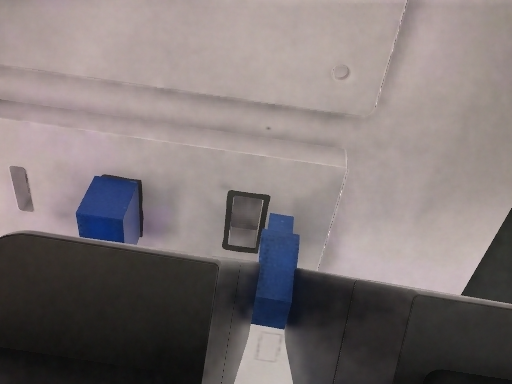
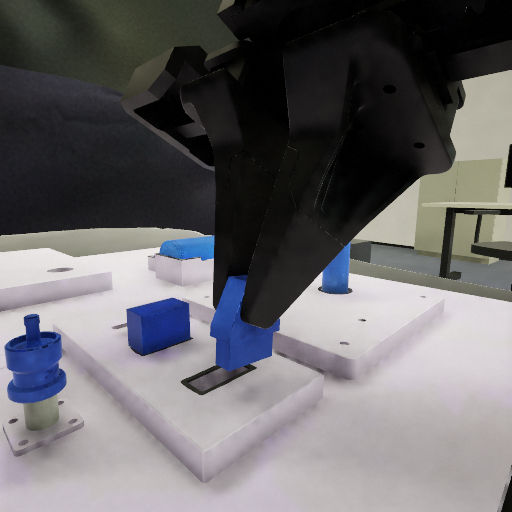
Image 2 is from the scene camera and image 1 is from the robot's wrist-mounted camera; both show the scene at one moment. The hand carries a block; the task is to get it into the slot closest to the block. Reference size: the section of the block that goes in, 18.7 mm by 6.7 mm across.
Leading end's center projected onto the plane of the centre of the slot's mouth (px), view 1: (277, 221)
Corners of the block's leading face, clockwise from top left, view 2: (214, 364), (257, 349), (272, 355), (228, 371)

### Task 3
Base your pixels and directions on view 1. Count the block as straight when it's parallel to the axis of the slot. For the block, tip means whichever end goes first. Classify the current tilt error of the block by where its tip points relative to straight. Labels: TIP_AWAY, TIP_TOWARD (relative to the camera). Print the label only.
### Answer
TIP_AWAY

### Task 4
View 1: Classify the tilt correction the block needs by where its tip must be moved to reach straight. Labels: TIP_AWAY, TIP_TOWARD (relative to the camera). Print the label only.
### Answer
TIP_TOWARD
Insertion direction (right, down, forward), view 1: [0.08, -0.64, 0.76]
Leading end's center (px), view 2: (244, 359)
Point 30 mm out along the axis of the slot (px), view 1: (232, 307)

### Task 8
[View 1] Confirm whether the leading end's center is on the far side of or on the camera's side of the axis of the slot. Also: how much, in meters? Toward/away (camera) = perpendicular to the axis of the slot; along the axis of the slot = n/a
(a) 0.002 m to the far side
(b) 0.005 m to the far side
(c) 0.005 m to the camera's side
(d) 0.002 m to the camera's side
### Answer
d
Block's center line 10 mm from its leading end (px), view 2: (246, 329)
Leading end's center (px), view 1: (276, 240)
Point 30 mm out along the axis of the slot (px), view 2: (218, 287)
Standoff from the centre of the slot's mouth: 0.008 m
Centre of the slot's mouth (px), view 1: (244, 223)
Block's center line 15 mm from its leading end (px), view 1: (273, 279)
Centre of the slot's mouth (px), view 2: (219, 374)
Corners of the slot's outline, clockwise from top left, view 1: (233, 194), (264, 199), (255, 250), (227, 246)

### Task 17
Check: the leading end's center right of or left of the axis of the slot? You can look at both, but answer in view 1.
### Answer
Right

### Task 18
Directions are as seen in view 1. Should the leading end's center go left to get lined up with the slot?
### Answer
Yes
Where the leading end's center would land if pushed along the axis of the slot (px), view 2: (244, 382)

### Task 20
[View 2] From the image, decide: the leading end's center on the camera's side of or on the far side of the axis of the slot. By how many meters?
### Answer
0.005 m to the camera's side

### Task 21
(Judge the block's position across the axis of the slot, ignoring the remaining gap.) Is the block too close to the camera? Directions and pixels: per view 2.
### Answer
Yes.

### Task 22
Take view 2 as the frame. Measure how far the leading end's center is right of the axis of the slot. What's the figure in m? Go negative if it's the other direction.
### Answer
0.008

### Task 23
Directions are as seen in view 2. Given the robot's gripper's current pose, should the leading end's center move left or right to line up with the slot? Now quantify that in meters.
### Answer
0.008 m left

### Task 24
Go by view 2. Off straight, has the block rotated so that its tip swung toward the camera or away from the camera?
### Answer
Toward the camera
